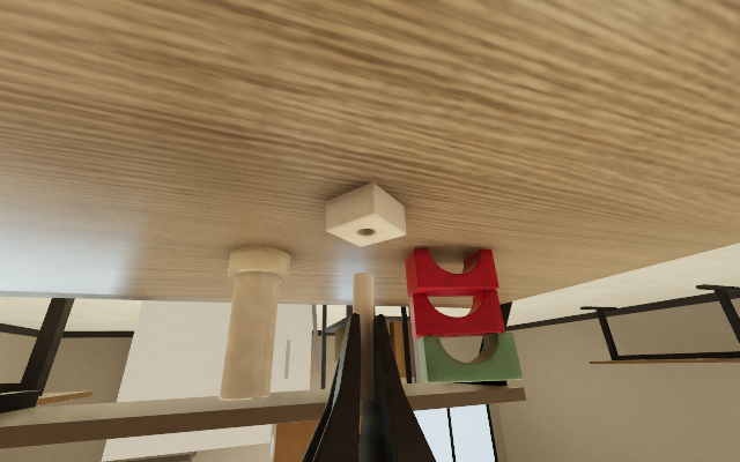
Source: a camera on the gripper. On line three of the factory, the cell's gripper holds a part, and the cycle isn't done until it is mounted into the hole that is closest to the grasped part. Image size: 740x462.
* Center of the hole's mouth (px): (366, 233)
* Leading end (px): (363, 274)
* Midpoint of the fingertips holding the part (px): (366, 318)
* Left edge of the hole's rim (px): (356, 233)
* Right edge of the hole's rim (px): (376, 232)
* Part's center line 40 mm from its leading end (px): (362, 374)
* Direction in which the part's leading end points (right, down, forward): [0.00, -0.92, 0.39]
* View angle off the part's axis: 75°
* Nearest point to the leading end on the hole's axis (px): (367, 278)
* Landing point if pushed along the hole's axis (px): (362, 228)
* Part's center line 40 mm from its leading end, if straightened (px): (366, 374)

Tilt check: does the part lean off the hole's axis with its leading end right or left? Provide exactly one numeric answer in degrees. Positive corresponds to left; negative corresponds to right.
-2

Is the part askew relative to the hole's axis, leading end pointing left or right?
Right

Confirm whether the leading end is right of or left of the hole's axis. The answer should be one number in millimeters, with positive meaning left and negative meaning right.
1.9

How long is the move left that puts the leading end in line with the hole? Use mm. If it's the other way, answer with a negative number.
-1.9

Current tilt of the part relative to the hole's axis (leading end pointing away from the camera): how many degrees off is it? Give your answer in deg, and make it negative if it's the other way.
0

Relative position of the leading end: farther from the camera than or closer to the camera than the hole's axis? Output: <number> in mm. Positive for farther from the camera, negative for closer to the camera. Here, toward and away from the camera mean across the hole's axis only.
-5.9
